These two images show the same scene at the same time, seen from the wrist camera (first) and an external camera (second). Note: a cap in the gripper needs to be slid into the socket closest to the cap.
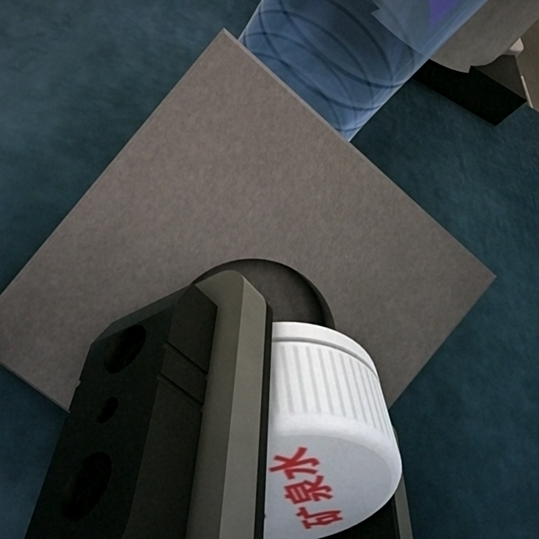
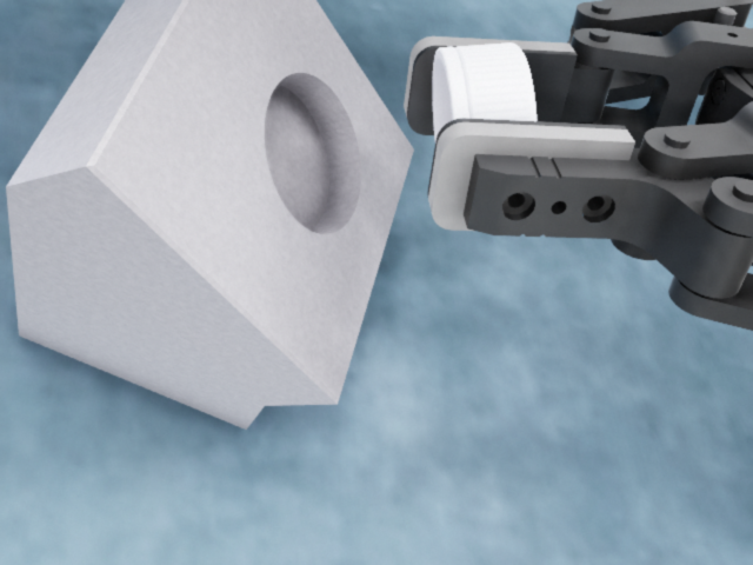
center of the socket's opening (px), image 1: (251,345)
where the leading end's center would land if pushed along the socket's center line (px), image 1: (251,344)
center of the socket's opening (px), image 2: (316,153)
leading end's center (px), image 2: (442,126)
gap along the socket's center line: 34 mm

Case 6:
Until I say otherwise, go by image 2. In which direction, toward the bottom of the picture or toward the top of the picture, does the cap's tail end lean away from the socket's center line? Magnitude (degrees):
down, 7°
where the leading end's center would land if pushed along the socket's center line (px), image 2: (316,154)

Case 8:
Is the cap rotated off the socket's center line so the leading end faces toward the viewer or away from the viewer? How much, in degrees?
toward, 34°
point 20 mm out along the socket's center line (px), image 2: (387,138)
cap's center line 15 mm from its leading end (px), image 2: (511,120)
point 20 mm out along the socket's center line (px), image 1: (263,370)
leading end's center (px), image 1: (274,393)
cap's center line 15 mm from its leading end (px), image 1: (284,482)

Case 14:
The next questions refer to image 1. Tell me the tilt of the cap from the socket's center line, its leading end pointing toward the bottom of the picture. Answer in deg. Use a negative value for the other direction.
-34

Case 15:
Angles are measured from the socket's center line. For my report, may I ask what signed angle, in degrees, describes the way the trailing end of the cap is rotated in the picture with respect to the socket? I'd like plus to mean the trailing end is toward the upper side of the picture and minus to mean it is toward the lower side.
-34°
